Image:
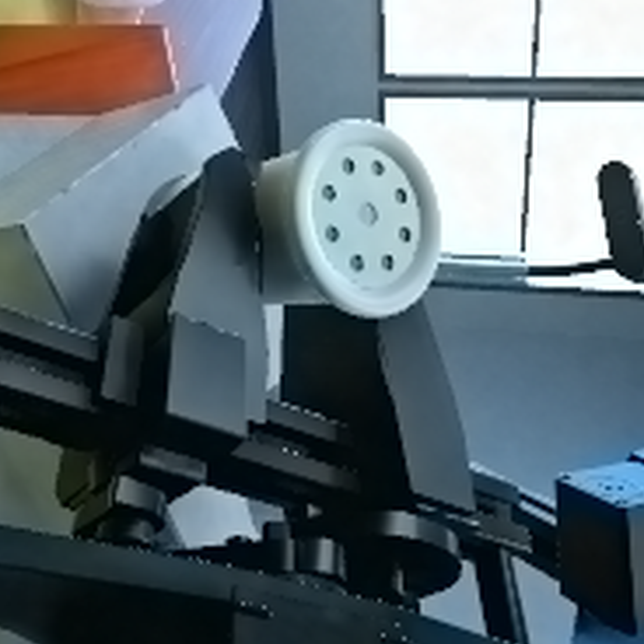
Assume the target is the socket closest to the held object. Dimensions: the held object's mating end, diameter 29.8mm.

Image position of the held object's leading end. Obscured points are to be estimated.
[217, 243]
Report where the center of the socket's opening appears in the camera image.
[193, 256]
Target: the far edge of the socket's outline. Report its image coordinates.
[243, 249]
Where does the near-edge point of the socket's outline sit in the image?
[134, 265]
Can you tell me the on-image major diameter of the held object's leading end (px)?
152 px
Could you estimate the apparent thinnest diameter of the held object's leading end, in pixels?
127 px
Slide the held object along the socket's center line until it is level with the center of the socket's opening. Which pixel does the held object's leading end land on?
[191, 247]
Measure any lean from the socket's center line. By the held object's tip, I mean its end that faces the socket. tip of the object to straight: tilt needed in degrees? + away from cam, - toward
-19°
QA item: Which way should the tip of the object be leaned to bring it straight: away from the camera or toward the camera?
The tip should be leaned 19° toward the camera.
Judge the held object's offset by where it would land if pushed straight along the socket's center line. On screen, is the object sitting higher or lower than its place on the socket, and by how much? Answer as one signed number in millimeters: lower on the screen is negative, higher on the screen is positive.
+1.9 mm
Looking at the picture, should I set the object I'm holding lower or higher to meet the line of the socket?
lower
